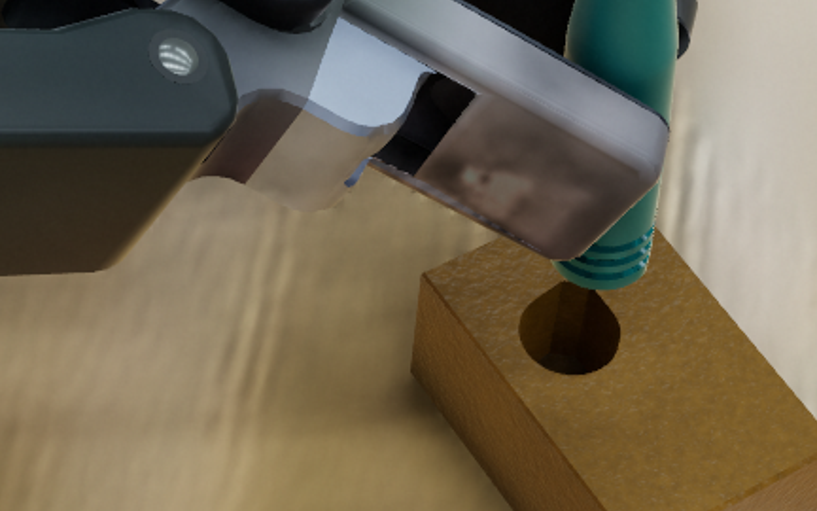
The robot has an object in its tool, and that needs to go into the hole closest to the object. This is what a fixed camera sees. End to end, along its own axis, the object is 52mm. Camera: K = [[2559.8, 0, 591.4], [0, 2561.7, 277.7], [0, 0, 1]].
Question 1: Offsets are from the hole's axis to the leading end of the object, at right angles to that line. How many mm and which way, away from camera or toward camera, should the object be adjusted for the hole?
7 mm away from the camera.

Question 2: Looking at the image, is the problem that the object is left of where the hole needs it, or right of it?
It's right of it.

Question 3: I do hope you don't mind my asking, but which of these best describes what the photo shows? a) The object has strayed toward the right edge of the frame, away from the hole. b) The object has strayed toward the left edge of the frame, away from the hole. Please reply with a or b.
a

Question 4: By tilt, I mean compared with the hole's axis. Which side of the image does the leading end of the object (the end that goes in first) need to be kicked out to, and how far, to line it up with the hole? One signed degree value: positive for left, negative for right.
3°

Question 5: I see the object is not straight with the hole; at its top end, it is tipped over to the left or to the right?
It is tipped to the left.

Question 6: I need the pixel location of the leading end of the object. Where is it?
(600, 246)

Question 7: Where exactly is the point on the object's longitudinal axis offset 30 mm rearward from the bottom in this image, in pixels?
(620, 68)

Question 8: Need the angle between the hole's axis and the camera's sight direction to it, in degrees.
37 deg

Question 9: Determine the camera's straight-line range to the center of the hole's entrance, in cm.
31.6 cm

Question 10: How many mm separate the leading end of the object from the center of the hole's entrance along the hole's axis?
26 mm

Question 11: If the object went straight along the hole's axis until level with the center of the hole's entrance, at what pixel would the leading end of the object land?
(574, 376)
